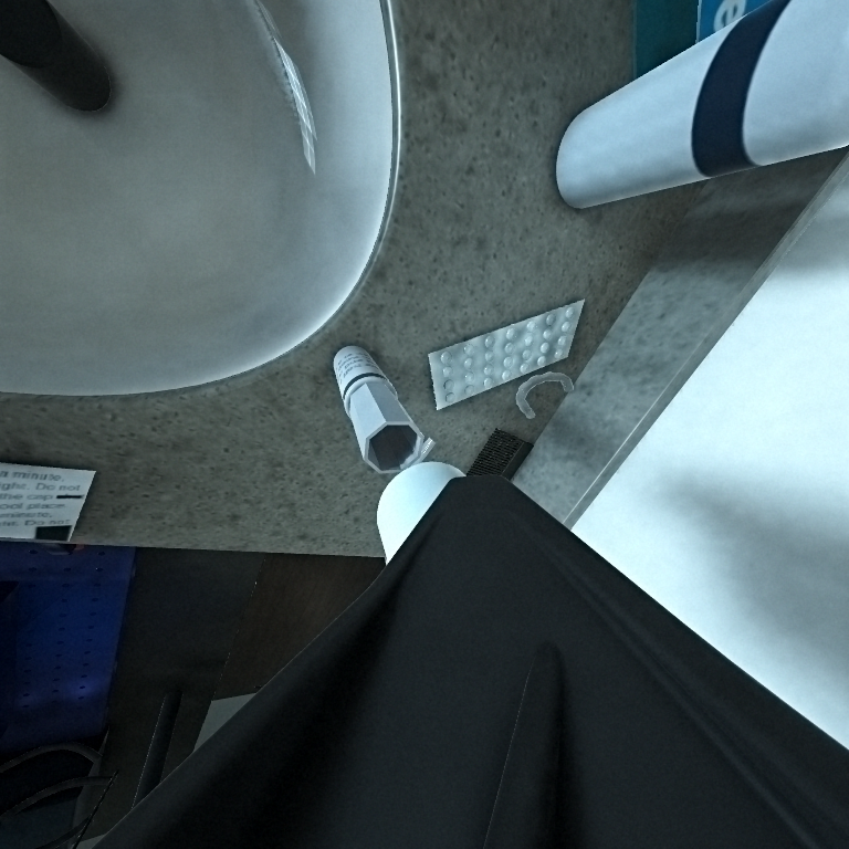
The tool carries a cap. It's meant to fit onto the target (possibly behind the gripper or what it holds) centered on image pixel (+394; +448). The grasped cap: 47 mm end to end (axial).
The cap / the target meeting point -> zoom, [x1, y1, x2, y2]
[320, 370, 540, 590]
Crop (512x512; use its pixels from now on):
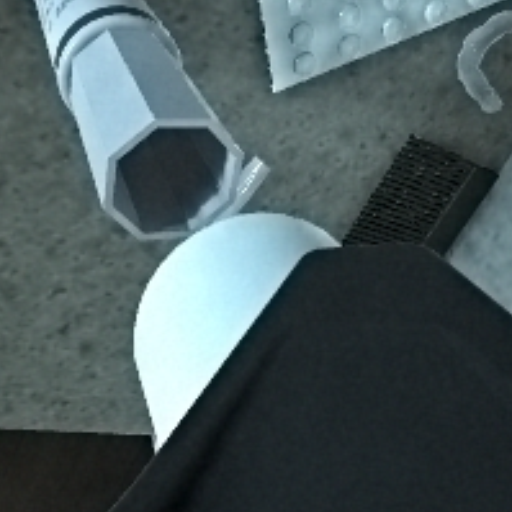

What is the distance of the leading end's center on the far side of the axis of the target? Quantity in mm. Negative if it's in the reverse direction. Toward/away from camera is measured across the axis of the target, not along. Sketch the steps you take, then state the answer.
Leading end at (245, 314), target at (175, 181)
Gap along the axis ≈ 30.2 mm
Pushed straight on, it lands at (183, 191)
Its miss has a component of 13.0 px away from the camera
Scale that way ≈ 4.87 px/mm
Offset = 13.0 / 4.87 = 2.7 mm
Answer: 2.7

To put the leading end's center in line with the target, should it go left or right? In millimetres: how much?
Left, 0.5 mm

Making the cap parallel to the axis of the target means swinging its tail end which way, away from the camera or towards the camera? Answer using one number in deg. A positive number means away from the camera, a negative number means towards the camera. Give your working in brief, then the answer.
Leading end at (245, 314)
10 mm back along its center line: (273, 358)
If it were straight, that would be at (275, 372)
The difference has a component of 11.7 px towards the camera
At about 5.52 px/mm, that's 11.7 / 5.52 = 2.1 mm
Its tail end leans asin(2.1 / 10) = 12° that way, so its leading end points away from the camera
Answer: 12
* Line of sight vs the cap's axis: 36°
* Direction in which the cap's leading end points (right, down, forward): [-0.32, -0.25, 0.92]
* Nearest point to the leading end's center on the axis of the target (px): (235, 303)
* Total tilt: 13°
